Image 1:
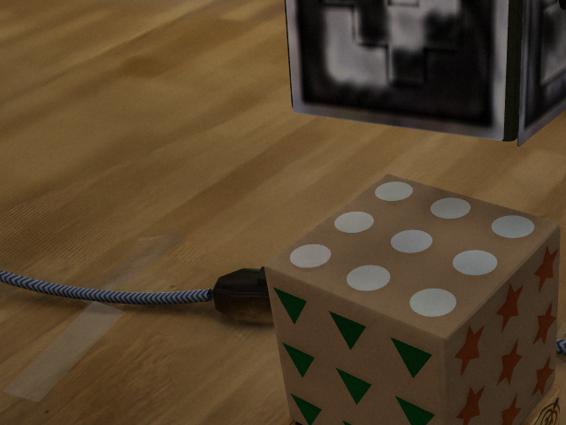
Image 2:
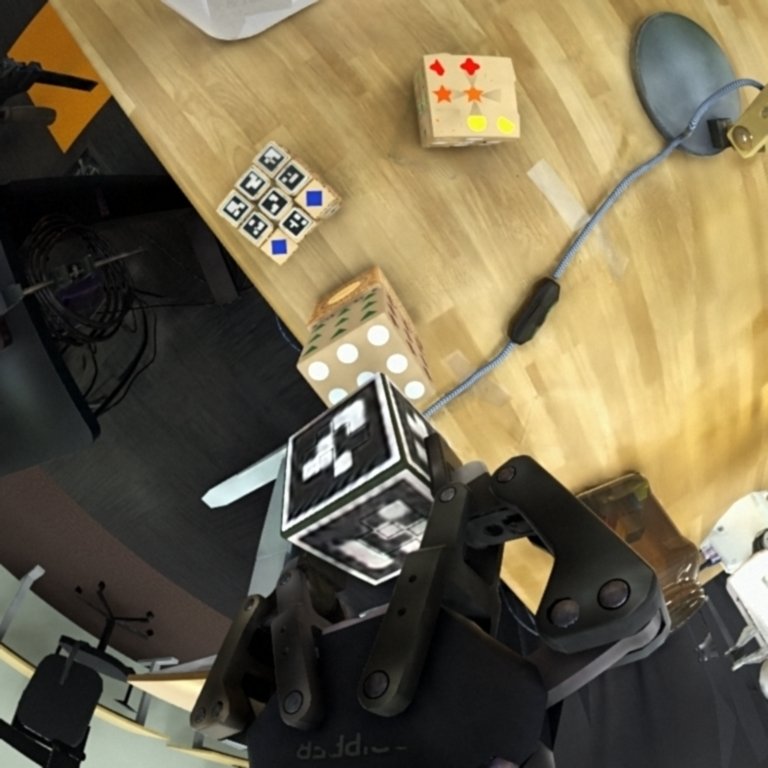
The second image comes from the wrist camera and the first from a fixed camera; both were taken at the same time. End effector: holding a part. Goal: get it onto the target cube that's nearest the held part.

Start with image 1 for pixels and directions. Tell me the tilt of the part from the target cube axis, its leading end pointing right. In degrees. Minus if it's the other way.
-2.4
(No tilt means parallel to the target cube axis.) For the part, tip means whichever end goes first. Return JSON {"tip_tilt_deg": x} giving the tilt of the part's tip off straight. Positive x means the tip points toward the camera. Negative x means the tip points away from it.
{"tip_tilt_deg": 7.0}
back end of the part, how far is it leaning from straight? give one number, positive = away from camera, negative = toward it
+7.0°
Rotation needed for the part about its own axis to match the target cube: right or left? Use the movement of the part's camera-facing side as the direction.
left
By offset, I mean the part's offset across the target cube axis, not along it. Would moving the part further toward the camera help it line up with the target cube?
Yes
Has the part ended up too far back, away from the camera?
Yes
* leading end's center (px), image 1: (450, 98)
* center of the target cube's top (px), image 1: (411, 239)
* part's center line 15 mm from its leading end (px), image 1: (450, 36)
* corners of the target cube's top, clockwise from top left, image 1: (263, 260), (386, 170), (560, 218), (446, 332)
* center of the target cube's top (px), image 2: (367, 381)
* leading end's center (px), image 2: (369, 440)
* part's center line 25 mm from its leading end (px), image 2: (375, 479)
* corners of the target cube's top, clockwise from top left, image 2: (296, 368), (384, 313), (436, 394), (353, 439)
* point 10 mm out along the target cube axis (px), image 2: (367, 390)
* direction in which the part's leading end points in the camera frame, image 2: [-0.13, -0.54, 0.83]
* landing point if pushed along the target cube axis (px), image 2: (368, 401)
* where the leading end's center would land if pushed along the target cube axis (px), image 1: (454, 226)
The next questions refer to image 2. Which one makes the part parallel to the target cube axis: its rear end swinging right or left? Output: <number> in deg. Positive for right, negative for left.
-5.4
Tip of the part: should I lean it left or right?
Right.
